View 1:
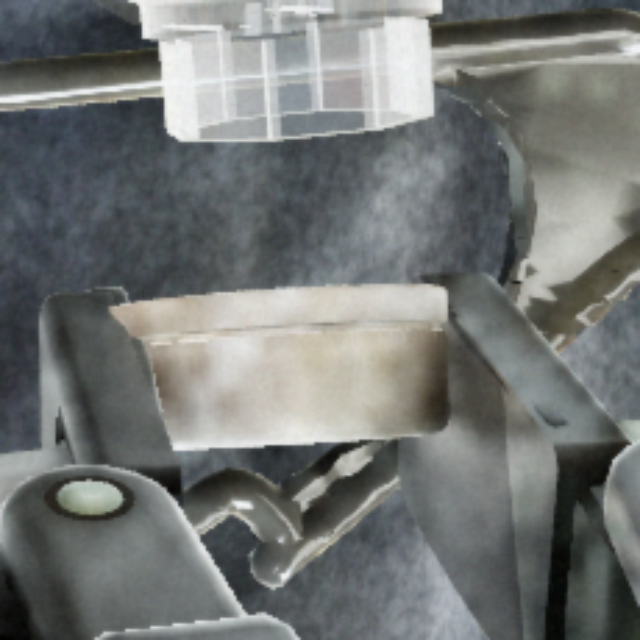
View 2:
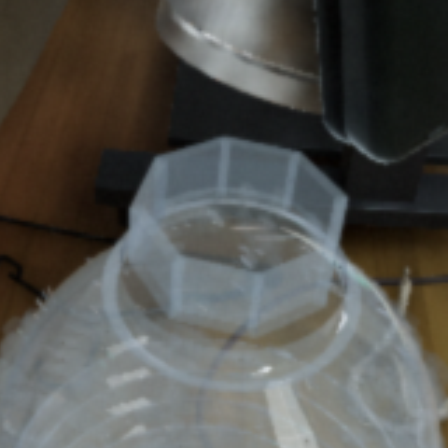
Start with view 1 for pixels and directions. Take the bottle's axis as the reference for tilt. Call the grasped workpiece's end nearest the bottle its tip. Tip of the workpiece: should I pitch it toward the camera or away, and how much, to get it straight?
Toward, 14°
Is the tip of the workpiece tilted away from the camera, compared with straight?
Yes
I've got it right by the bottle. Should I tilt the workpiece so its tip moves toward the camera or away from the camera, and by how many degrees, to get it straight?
Tip toward the camera, 14°
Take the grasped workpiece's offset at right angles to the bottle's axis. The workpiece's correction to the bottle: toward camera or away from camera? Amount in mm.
Away from camera, 8.3 mm.
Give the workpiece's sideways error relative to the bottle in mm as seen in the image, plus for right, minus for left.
-3.2 mm
